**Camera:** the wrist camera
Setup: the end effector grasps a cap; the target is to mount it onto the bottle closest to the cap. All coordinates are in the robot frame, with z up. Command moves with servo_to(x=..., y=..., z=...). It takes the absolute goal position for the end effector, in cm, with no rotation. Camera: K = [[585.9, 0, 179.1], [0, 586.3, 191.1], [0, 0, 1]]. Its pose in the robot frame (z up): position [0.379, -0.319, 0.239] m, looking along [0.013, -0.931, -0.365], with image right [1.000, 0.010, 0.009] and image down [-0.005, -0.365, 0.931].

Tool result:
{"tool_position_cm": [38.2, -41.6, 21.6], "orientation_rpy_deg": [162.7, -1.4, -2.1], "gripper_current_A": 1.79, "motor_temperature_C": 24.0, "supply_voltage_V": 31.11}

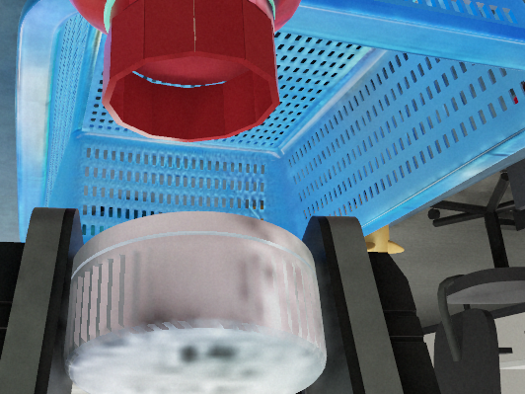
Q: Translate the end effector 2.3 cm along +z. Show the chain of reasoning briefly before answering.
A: Now at [38.2, -41.6, 21.6]
Move by [0.0, 0.0, 2.3]
x: 38.2 + 0.0 = 38.2
y: -41.6 + 0.0 = -41.6
z: 21.6 + 2.3 = 23.9
Final answer: servo_to(x=38.2, y=-41.6, z=23.9)
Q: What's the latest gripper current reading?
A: 1.79 A
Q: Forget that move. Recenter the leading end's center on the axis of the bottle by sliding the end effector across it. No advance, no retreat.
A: servo_to(x=38.2, y=-41.9, z=21.6)
